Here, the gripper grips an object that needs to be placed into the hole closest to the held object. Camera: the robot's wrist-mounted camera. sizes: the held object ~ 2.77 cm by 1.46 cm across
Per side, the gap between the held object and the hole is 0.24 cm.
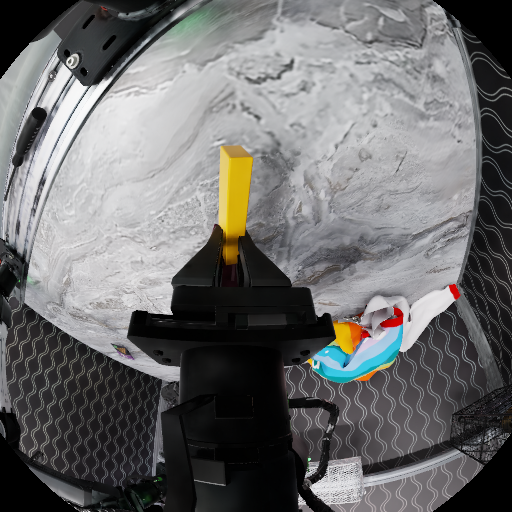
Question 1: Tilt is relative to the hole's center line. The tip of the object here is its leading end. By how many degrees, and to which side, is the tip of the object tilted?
15° to the right
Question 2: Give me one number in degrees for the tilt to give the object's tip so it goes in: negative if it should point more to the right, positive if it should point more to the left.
+15°
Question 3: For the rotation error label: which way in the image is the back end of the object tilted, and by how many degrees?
Left, 15°
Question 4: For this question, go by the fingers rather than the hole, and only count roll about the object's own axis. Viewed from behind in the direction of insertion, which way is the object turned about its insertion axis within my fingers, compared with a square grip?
Anticlockwise
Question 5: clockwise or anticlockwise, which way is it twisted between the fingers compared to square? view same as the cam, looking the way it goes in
anticlockwise
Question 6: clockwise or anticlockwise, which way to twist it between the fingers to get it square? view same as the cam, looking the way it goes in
clockwise
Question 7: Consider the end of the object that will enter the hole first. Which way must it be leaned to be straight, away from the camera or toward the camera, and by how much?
Toward the camera, 4°
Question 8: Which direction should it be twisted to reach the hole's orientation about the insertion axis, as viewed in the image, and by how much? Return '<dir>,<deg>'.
clockwise,18
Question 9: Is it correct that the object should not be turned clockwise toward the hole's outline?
No
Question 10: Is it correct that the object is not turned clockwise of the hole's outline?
Yes
